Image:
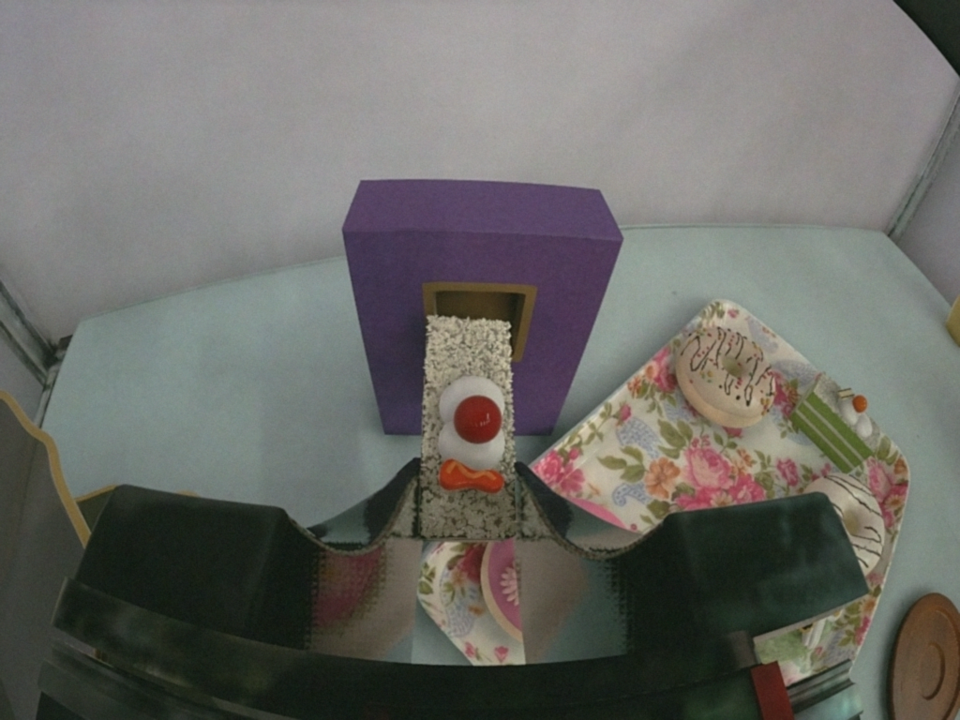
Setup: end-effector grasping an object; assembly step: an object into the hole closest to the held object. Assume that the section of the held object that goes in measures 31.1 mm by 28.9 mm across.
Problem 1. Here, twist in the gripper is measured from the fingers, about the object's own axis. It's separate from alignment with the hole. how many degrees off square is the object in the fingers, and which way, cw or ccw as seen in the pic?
6° cw
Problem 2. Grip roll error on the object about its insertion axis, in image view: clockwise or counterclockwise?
clockwise
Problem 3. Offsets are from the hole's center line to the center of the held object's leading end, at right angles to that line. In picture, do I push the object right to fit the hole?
Yes
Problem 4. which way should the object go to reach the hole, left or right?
right
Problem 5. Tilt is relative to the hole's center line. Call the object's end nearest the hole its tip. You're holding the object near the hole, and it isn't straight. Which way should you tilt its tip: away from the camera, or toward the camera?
away
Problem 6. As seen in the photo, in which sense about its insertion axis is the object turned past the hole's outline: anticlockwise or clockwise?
clockwise
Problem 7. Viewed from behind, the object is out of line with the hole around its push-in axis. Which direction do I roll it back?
Counterclockwise
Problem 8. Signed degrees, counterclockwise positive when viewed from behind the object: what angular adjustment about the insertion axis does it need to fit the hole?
+4
